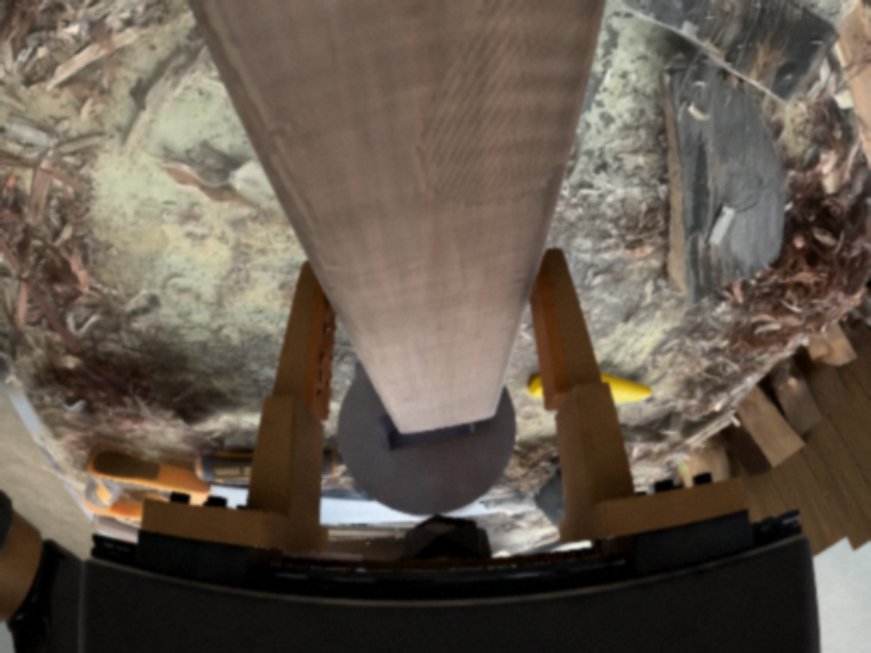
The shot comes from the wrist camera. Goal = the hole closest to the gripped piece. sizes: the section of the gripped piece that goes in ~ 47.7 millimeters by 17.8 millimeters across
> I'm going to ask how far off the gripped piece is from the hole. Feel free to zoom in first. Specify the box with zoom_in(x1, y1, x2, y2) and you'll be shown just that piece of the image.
zoom_in(290, 180, 590, 480)
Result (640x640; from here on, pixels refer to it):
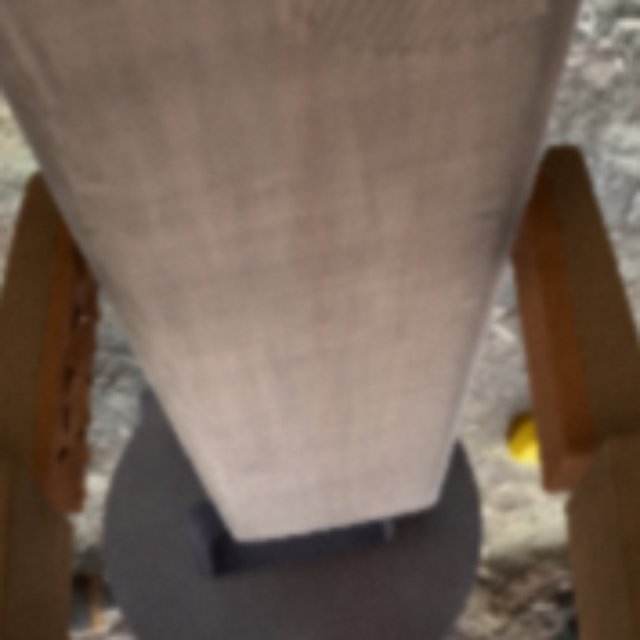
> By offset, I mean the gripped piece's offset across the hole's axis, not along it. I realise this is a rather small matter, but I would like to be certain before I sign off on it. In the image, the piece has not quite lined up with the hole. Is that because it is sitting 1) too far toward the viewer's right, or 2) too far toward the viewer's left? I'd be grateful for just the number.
1
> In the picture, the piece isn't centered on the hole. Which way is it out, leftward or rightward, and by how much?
Rightward, 10.7 mm
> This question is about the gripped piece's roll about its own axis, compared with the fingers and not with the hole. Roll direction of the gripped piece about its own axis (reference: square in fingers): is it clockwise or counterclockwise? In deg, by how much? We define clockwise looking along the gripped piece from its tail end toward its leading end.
8° counterclockwise
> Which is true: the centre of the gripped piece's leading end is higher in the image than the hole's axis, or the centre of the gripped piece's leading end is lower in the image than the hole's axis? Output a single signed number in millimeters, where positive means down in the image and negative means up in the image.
-3.5
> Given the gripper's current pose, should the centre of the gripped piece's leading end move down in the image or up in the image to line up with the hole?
Down
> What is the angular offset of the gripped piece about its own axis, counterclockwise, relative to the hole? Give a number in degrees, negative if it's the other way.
-1
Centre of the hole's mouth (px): [289, 522]
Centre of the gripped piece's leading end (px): [332, 497]
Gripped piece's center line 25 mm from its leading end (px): [329, 467]
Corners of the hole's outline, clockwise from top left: [184, 504], [380, 464], [397, 540], [196, 581]
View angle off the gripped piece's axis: 14°
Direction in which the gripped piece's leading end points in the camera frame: [0.05, 0.43, 0.90]
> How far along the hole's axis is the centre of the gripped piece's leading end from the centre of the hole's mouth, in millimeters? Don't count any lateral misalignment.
Can't tell exactly from nearly end-on: probably 0 to 23 mm. A side view would help.
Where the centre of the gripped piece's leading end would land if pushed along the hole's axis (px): [333, 508]
